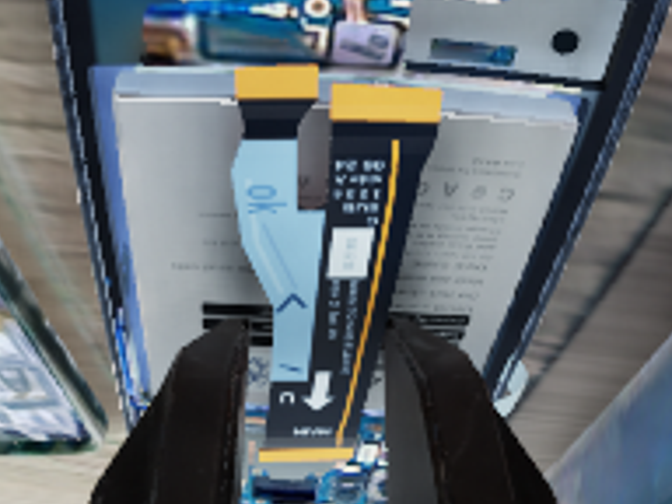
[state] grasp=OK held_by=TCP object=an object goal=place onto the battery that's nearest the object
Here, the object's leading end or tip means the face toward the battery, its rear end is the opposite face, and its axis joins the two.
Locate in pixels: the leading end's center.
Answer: (328, 319)
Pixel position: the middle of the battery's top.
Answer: (328, 286)
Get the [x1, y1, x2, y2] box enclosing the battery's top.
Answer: [105, 93, 582, 411]
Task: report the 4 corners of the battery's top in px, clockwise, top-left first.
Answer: (105, 93), (582, 119), (468, 411), (153, 399)
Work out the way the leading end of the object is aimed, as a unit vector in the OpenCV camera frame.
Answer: [0.02, -0.76, 0.64]
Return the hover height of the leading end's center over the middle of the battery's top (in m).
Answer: 0.0028
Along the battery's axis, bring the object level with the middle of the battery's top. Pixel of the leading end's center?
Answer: (327, 305)
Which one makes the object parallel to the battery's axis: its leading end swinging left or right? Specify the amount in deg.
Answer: 1° right
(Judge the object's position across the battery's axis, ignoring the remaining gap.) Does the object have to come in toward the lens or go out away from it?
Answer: in
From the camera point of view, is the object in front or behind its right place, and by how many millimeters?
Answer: Behind, 4.4 mm
